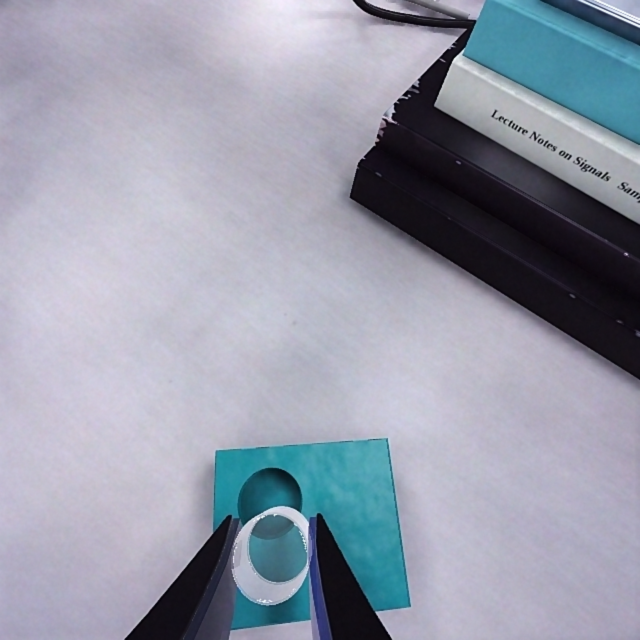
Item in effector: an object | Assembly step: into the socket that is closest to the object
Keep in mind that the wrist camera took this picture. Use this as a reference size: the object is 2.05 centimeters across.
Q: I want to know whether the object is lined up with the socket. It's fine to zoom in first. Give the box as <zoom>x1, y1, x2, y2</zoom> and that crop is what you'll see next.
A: <zoom>150, 370, 420, 640</zoom>
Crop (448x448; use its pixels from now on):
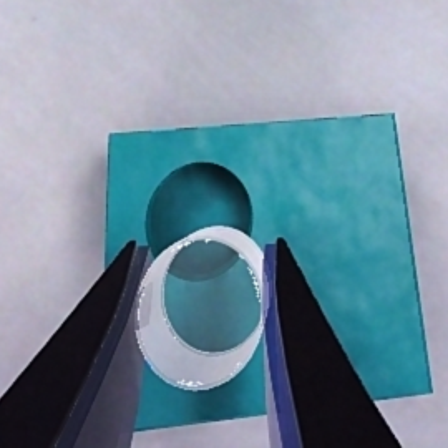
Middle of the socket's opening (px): (199, 219)
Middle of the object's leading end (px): (216, 288)
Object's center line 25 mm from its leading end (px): (199, 310)
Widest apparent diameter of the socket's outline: 121 px
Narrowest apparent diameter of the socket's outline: 107 px
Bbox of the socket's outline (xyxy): [145, 161, 253, 281]
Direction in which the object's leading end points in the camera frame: [0.00, 0.44, 0.90]
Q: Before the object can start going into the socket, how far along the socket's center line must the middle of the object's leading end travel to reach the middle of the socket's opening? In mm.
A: Unclear when looking along the axis: roughly 3 to 18 mm. A side view would help.
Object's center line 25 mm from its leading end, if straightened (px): (215, 322)
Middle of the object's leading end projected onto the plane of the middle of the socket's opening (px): (216, 280)
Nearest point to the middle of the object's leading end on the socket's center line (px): (198, 223)
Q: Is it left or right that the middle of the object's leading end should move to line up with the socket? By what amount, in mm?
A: Left, 3.9 mm
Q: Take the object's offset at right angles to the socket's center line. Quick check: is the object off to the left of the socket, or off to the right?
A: It's off to the right.
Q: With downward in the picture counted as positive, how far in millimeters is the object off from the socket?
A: +10.8 mm
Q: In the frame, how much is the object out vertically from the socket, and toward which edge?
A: 10.8 mm, toward the bottom edge
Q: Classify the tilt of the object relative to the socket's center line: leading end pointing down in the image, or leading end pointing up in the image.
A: Down
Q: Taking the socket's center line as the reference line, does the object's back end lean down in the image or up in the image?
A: Up
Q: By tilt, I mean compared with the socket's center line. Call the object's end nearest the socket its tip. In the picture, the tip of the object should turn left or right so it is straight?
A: left
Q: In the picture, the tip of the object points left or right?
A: right
